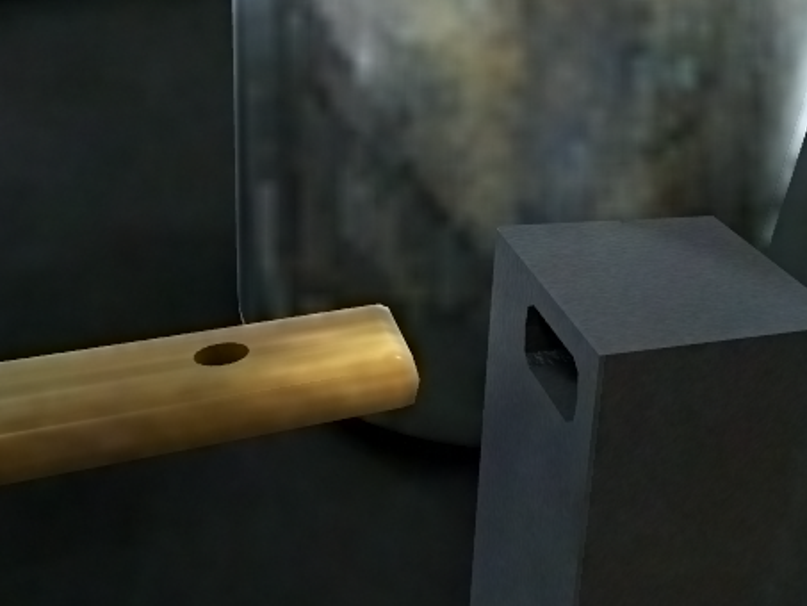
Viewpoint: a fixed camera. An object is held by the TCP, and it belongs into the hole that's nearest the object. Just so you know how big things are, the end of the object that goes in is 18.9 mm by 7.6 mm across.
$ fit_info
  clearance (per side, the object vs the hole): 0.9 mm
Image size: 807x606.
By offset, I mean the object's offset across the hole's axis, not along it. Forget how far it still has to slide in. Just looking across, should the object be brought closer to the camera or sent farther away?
closer
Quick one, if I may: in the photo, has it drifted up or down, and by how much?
Up, 3.6 mm
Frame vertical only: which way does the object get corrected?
Toward the bottom
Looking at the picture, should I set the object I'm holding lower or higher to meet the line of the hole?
lower
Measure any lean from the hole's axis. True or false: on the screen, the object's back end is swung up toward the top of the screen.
False
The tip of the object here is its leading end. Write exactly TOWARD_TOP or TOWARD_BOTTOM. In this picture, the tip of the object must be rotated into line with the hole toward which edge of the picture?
TOWARD_BOTTOM
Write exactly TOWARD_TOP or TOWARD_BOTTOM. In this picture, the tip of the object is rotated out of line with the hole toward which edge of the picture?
TOWARD_TOP
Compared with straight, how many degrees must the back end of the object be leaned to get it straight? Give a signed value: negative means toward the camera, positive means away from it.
-1.6°
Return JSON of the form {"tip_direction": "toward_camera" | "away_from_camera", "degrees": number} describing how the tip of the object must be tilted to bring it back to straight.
{"tip_direction": "away_from_camera", "degrees": 1.6}
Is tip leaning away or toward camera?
toward
